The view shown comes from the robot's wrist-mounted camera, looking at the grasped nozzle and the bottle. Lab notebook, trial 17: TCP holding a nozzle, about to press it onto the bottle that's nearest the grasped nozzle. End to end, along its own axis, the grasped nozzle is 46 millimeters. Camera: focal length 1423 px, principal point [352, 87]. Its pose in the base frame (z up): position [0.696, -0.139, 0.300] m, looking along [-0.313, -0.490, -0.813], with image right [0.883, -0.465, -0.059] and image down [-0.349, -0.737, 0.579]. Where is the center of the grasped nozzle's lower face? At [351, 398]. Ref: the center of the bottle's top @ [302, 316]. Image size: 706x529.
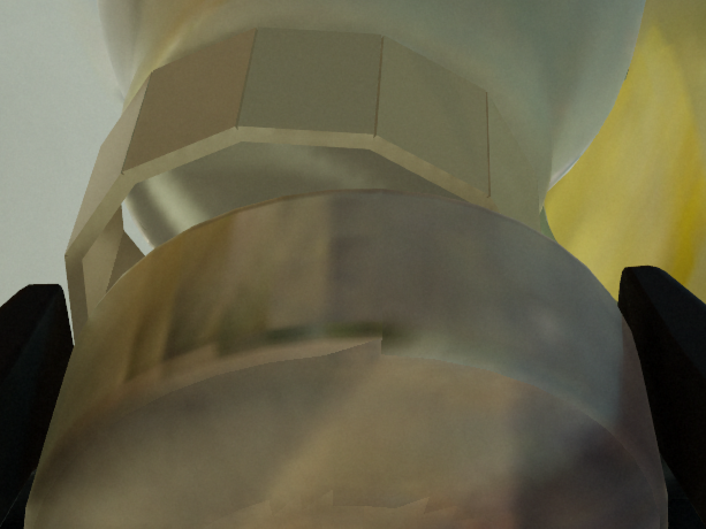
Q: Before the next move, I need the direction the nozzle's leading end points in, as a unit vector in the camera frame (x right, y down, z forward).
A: [-0.03, -0.52, 0.85]
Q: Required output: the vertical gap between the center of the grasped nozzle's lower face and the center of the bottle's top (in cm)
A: 0.66 cm
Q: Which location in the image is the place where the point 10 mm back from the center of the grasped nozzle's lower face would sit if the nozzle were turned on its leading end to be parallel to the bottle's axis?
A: [343, 503]
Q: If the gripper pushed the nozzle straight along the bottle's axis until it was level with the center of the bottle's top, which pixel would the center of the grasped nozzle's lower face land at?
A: [356, 336]
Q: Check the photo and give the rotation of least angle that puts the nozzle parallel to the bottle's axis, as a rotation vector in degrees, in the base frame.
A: [1, -6, 0]
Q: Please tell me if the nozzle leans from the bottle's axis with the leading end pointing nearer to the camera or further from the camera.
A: Further
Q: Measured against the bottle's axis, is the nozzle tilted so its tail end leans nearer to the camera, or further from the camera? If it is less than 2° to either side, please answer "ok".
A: Nearer
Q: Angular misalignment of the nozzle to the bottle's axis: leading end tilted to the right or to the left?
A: Left
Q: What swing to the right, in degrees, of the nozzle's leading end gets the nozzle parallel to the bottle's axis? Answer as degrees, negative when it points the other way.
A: 5
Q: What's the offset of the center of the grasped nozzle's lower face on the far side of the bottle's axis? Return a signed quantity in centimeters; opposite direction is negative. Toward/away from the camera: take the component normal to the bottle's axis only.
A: 0.17
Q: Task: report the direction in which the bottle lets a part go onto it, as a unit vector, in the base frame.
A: [0.00, 0.00, -1.00]
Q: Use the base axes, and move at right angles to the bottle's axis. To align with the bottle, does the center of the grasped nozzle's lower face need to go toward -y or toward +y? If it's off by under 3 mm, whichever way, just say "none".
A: +y
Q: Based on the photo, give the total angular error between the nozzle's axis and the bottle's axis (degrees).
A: 6°
